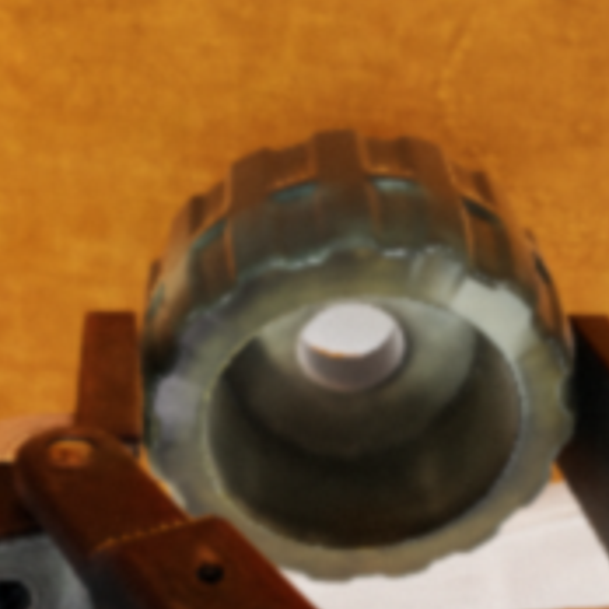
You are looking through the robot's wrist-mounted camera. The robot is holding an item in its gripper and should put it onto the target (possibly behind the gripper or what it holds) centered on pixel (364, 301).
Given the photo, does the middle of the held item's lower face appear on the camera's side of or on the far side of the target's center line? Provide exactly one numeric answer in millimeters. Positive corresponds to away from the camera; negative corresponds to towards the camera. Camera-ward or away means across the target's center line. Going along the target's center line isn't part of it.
-2.6
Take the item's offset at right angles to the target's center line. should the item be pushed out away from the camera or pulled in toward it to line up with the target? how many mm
pushed out away from the camera, 2.6 mm
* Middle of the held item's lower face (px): x=346, y=312
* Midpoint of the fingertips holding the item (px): x=339, y=365
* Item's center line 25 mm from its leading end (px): x=359, y=412
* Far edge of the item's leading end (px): x=372, y=466
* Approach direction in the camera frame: [0.03, -0.48, 0.88]
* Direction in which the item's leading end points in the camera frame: [0.04, -0.48, 0.87]
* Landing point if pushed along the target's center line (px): x=342, y=290
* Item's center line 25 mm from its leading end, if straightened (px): x=361, y=412
